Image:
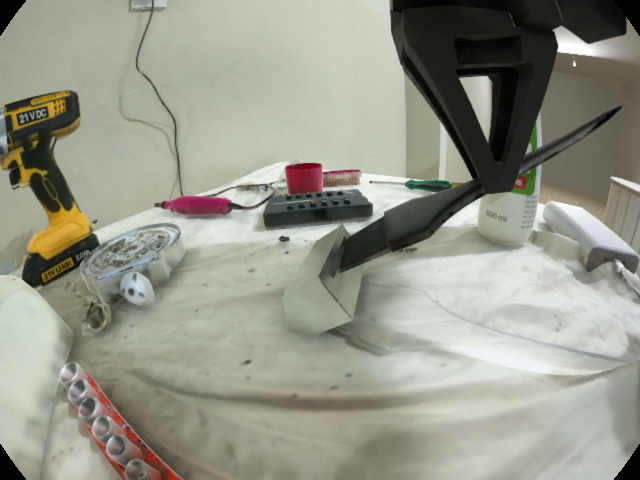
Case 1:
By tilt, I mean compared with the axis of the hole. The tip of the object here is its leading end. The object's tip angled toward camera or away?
toward

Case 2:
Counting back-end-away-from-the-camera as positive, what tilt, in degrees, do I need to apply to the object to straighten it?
-5 degrees

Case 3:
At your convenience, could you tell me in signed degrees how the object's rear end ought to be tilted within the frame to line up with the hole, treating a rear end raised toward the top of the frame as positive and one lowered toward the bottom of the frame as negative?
+4°
